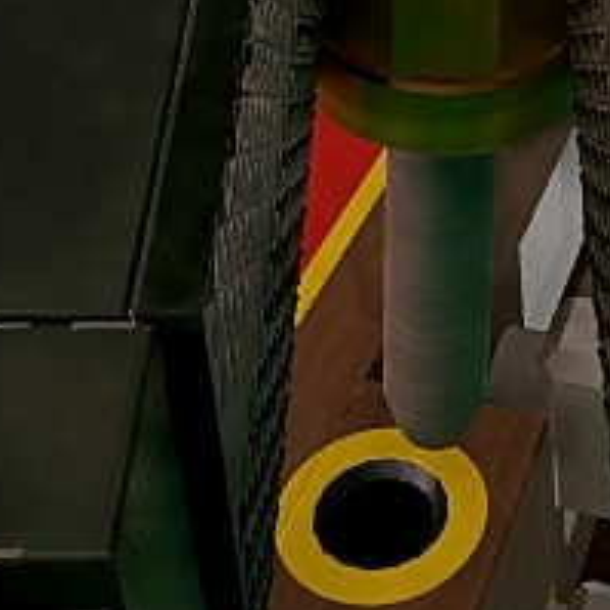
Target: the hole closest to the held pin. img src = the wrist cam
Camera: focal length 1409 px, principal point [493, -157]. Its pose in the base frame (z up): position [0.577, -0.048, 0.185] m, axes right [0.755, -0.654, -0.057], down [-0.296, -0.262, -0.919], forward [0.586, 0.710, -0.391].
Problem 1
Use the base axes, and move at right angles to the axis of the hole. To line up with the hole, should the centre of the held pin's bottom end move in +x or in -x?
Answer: -x

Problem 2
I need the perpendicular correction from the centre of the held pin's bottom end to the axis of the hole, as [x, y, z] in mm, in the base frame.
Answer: [-2.8, 2.5, 0.0]

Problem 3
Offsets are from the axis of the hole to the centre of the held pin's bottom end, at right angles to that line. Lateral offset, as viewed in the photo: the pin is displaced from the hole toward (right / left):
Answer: Right

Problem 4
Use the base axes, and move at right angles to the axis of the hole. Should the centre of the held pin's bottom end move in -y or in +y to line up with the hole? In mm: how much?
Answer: +y, 2 mm

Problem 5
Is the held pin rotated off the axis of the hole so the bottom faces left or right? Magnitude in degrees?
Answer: left, 5 degrees

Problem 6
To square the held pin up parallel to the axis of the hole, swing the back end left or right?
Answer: left

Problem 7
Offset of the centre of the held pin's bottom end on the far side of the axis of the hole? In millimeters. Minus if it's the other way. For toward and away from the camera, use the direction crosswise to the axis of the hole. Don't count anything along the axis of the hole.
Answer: -1

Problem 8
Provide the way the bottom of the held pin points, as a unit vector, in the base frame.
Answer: [-0.07, 0.06, -1.00]

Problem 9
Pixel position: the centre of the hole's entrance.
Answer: [381, 510]

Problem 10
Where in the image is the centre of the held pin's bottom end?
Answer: [434, 426]

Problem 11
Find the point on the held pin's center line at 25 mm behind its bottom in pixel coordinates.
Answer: [444, 63]

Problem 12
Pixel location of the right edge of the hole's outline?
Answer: [440, 501]

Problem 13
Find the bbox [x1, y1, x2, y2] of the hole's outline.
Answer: [322, 463, 440, 561]

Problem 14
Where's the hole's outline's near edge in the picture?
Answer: [385, 561]

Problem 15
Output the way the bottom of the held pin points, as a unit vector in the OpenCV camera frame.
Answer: [-0.04, 0.92, 0.39]

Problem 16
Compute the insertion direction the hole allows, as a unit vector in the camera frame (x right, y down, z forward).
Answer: [0.06, 0.92, 0.39]

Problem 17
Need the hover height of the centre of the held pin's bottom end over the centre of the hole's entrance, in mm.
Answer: 7 mm

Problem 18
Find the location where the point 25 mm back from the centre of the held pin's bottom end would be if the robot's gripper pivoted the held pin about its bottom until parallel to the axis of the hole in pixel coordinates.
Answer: [399, 64]

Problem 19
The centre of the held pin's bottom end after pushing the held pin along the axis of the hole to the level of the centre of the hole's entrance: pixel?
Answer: [442, 508]
